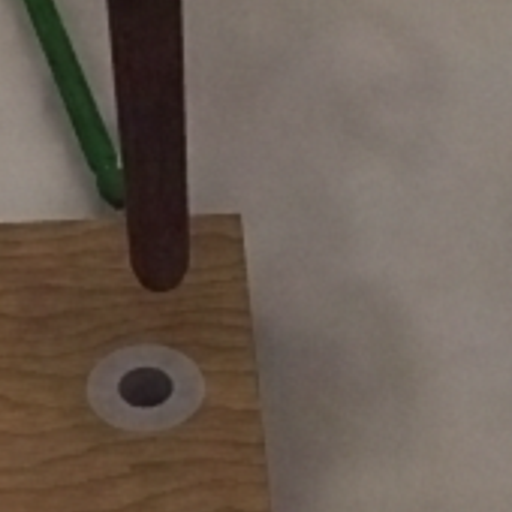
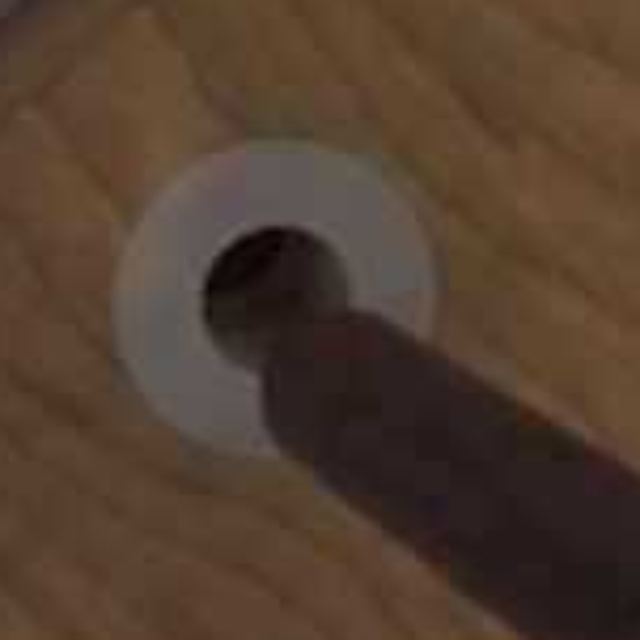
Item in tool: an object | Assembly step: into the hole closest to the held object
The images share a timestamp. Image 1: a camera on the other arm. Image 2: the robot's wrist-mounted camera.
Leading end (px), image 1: [160, 274]
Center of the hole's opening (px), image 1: [145, 387]
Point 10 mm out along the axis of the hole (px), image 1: [144, 350]
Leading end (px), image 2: [322, 378]
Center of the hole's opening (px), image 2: [277, 301]
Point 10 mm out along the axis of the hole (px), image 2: [306, 336]
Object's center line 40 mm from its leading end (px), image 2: [558, 541]
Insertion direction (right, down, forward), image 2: [-0.33, -0.32, 0.89]
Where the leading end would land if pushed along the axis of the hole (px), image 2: [238, 274]
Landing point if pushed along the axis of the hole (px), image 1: [162, 383]
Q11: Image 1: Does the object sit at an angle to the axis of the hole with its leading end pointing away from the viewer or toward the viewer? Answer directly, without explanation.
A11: Away
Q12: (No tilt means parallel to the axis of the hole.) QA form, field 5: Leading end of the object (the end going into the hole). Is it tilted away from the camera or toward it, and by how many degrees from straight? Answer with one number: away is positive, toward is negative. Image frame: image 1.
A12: 6°
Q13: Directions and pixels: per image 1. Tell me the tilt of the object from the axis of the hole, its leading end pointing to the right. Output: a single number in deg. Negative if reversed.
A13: +2
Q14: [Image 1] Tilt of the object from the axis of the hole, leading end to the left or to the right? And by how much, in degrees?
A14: Right, 2°
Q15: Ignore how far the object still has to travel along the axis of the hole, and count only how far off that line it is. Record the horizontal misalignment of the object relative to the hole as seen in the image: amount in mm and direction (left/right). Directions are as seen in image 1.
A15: 4 mm right
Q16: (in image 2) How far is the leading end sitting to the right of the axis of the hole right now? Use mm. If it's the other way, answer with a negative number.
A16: -3
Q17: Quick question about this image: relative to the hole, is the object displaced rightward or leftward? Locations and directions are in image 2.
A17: It's displaced leftward.
